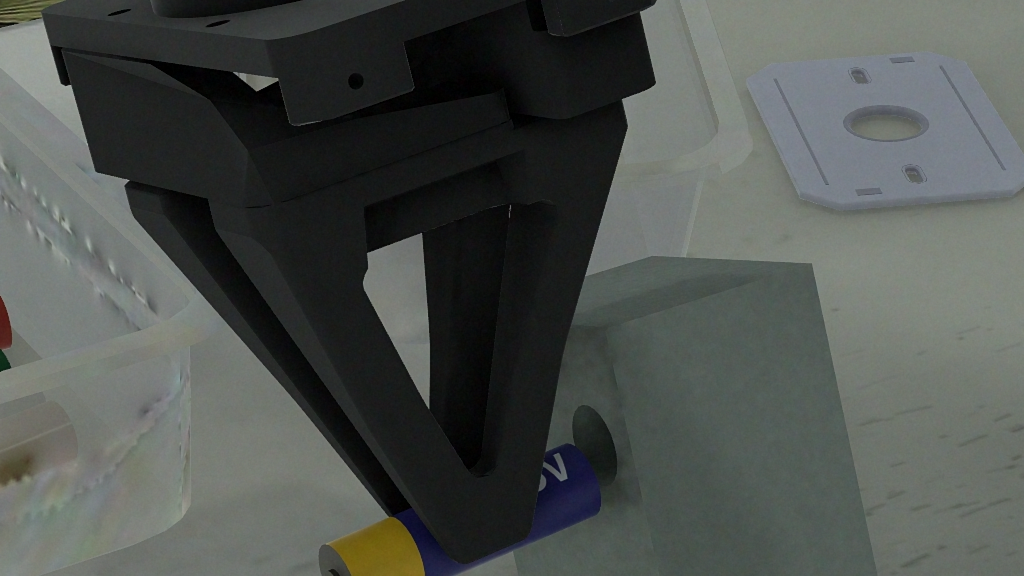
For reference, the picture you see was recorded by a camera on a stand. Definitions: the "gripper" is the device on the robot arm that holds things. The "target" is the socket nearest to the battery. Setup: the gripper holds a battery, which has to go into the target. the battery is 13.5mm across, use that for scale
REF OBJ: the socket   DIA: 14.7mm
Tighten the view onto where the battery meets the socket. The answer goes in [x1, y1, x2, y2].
[300, 216, 660, 576]
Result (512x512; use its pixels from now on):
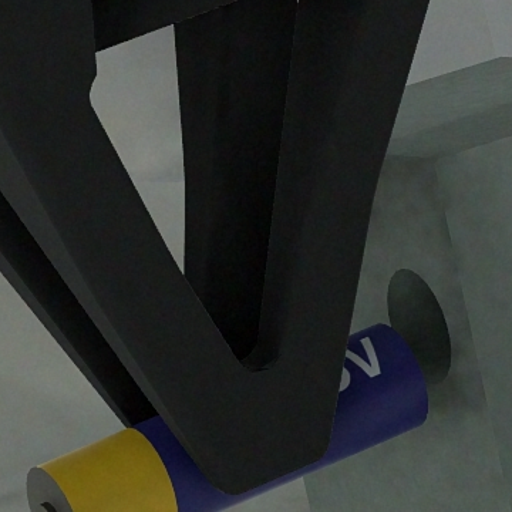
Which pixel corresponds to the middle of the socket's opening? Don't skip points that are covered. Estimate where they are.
[418, 326]
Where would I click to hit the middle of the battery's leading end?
[399, 374]
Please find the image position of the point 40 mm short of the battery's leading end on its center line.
[116, 494]
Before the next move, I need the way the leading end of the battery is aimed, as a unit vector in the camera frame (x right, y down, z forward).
[0.84, -0.33, 0.42]
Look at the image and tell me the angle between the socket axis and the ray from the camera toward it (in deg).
63 degrees
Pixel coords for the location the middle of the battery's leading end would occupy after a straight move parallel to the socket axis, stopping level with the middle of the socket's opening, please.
[427, 364]
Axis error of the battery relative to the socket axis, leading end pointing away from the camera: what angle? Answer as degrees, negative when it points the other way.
-1
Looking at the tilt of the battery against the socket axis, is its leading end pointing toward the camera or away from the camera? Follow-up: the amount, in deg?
Toward, 1 degree
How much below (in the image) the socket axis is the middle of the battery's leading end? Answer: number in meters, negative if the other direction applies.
0.0047
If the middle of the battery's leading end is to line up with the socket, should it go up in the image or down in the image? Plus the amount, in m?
Up, 0.0047 m
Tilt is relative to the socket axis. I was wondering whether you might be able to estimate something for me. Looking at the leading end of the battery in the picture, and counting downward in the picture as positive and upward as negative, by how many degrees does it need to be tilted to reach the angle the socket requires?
+4°
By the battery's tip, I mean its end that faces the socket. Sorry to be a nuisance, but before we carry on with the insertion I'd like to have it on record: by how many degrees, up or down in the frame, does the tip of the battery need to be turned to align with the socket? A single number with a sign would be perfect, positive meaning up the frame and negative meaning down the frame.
-4°
